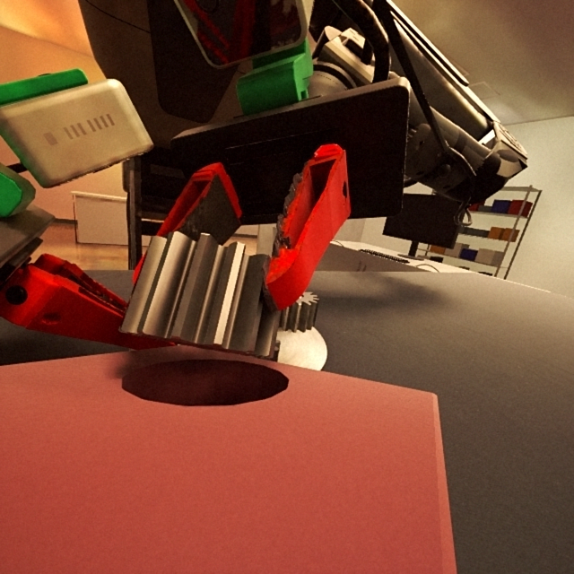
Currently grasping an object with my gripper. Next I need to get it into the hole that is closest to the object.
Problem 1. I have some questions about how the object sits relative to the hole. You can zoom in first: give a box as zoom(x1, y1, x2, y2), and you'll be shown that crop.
zoom(20, 220, 350, 550)
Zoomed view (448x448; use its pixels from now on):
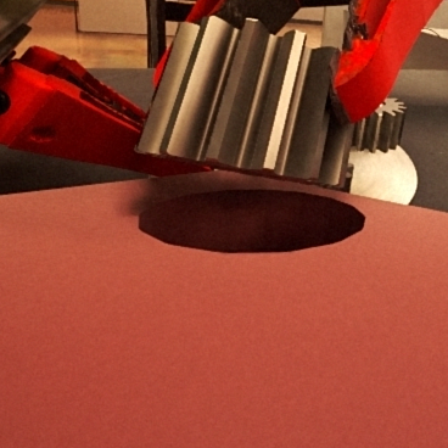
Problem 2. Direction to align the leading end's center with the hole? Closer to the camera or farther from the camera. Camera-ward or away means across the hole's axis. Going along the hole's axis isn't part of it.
Closer
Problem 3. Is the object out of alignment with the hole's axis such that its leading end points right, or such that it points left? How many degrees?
8° left
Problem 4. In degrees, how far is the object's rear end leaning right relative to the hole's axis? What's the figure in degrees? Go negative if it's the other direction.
8
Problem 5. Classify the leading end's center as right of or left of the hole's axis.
Left
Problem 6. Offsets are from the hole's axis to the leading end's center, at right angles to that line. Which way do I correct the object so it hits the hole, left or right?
right
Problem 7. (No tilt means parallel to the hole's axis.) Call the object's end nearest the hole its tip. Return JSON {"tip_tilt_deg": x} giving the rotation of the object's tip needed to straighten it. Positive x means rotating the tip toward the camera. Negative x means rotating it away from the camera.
{"tip_tilt_deg": -12}
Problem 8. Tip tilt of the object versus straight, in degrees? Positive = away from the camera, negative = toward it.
-12°
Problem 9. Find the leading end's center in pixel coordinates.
(245, 171)
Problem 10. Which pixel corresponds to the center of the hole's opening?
(260, 212)
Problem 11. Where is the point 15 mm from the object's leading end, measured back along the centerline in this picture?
(262, 104)
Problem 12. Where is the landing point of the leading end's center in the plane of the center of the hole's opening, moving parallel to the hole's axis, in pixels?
(241, 209)
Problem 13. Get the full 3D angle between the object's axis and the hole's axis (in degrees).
14
